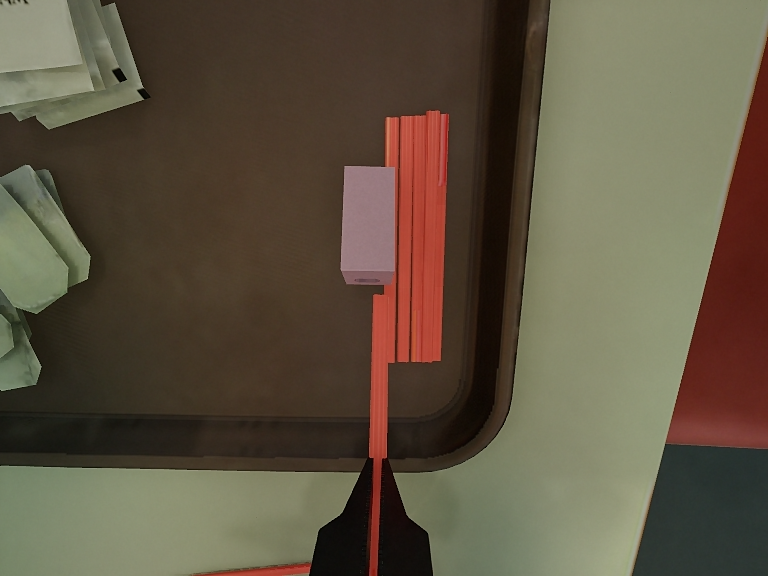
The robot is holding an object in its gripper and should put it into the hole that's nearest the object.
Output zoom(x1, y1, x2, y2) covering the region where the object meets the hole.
zoom(330, 270, 430, 370)
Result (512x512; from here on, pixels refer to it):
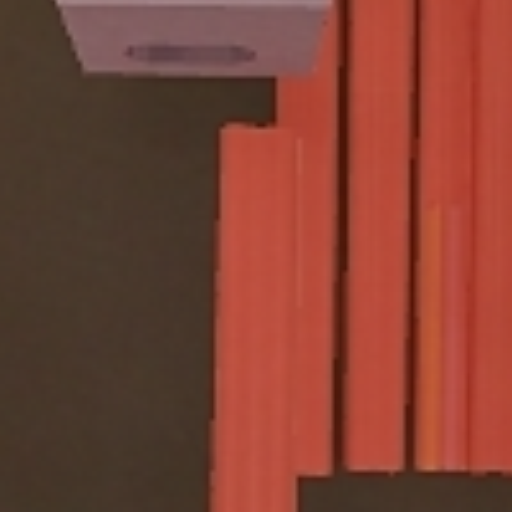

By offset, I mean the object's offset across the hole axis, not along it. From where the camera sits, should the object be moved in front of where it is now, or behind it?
in front

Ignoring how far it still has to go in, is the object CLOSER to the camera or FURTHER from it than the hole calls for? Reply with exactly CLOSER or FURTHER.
FURTHER

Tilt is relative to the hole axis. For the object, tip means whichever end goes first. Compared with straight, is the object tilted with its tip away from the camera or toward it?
It's tilted with its tip away from the camera.

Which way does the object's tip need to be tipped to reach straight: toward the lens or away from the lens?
Toward the lens, by 7.0°.
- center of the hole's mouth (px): (189, 54)
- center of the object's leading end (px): (260, 130)
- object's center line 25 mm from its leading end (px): (255, 427)
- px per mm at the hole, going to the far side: 2.8
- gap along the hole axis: 5.0 mm
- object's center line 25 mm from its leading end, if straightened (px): (257, 429)
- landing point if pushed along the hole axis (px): (261, 73)
